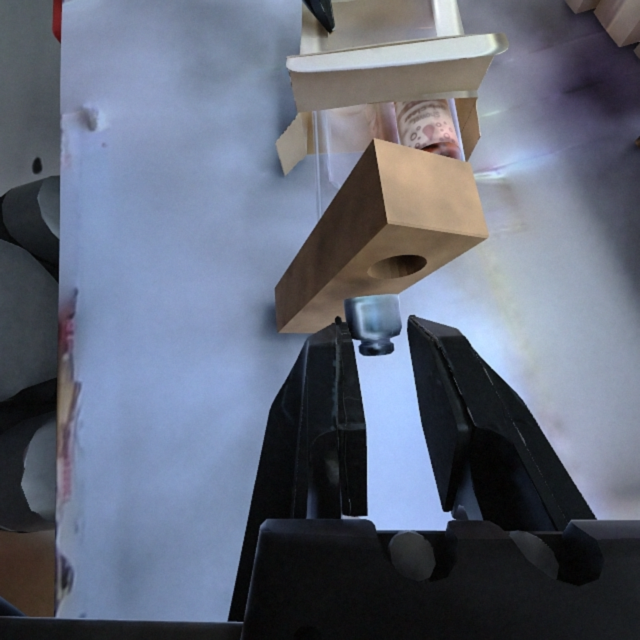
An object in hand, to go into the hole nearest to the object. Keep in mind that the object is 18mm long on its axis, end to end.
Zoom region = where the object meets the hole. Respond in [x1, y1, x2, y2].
[270, 180, 460, 370]
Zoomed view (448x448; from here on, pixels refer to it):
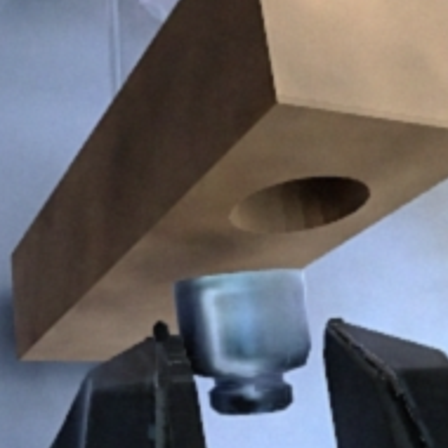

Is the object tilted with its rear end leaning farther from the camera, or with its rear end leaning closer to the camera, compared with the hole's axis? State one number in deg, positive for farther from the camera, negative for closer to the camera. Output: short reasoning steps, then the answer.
If it were straight, the object would be seen about 71° from end-on
It's seen about 86° from end-on
Its rear end leans 86 - 71 = 15° farther from the camera, so its leading end points closer to the camera
Final answer: 15

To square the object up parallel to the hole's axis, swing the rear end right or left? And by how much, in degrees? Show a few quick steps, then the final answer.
Leading end at [237, 276]
10 mm back along its center line: [245, 350]
If it were straight, that would be at [247, 348]
The difference has a component of 3.2 px left
At about 7.6 px/mm, that's 3.2 / 7.6 = 0.4 mm
Its rear end leans asin(0.4 / 10) = 2° that way, so its leading end points right
Final answer: right, 2°

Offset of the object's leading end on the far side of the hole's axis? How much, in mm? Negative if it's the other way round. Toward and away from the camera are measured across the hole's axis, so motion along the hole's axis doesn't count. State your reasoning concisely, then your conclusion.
Leading end at [237, 276], hole at [298, 207]
Gap along the axis ≈ 7.0 mm
Pushed straight in, it lands at [230, 228]
Its miss has a component of 9.6 px farther from the camera
Scale that way ≈ 2.86 px/mm
Offset = 9.6 / 2.86 = 3.4 mm
Final answer: 3.4
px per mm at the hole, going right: 7.9
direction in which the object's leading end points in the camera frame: [-0.10, -0.99, 0.02]
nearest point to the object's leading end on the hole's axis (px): [307, 256]
